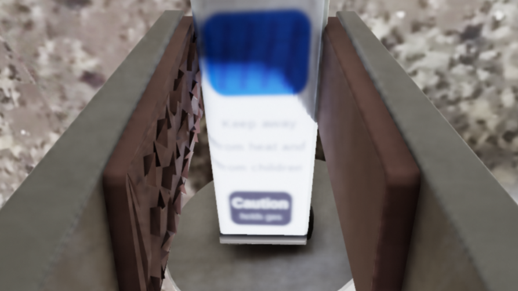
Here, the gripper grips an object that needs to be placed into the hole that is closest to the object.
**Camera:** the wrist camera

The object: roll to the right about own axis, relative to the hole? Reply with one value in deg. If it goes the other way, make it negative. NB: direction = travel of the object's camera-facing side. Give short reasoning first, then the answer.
Across its leading end, its midline runs from (221,227) to (305,229)
Matched to the hole, that would run from (222,224) to (305,232)
So it's rolled about 6° to the right
Final answer: 6

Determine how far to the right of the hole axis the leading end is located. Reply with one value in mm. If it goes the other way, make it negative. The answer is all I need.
-1.7

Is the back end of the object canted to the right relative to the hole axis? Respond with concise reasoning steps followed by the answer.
Leading end at (263,228)
50 mm back along its center line: (266,29)
If it were straight, that would be at (205,33)
The difference has a component of 59.7 px to the right
At about 5.7 px/mm, that's 59.7 / 5.7 = 10.5 mm
Its back end leans asin(10.5 / 50) = 12° that way, so its leading end points to the left
Final answer: yes

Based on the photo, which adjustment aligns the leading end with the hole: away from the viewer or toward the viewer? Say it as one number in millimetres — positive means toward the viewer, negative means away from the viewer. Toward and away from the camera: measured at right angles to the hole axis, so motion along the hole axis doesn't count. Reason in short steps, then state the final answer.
Leading end at (263,228), hole at (269,224)
Gap along the axis ≈ 4.1 mm
Pushed straight in, it lands at (267,240)
Its miss has a component of 14.2 px toward the viewer
Scale that way ≈ 2.93 px/mm
Offset = 14.2 / 2.93 = 4.8 mm
Final answer: -4.8

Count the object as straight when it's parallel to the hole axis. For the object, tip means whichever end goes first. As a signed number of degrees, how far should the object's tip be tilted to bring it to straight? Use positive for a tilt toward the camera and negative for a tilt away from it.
+3°

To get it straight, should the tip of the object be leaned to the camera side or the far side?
Lean it 3° to the camera side.

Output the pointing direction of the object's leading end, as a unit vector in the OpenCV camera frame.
[-0.03, 0.79, 0.62]

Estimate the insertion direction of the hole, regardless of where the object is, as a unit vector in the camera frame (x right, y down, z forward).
[0.19, 0.78, 0.60]
